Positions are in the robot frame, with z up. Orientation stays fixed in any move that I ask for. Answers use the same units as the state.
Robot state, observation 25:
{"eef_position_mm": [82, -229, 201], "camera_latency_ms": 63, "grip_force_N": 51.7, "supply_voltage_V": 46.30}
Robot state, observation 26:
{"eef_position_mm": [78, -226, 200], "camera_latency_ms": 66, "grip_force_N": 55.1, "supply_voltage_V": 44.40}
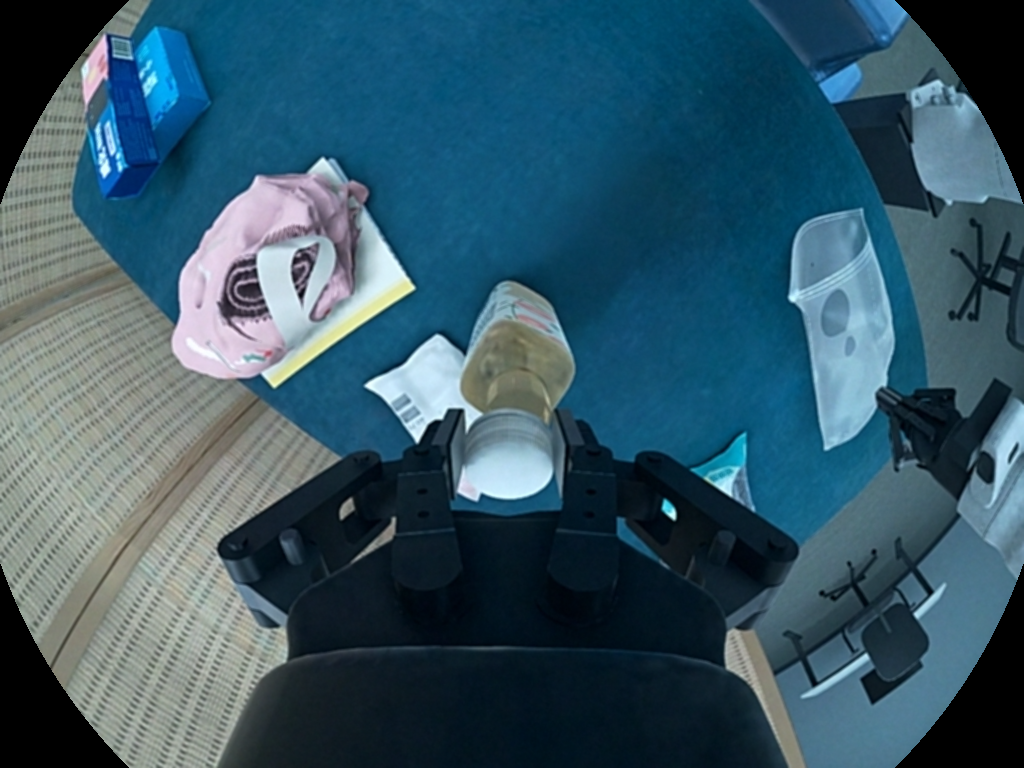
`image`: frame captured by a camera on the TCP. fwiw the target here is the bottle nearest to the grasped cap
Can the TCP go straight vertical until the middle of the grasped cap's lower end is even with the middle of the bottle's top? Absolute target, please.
[78, -226, 181]

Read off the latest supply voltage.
44.40 V

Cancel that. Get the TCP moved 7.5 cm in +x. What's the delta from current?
[75, 0, 0]
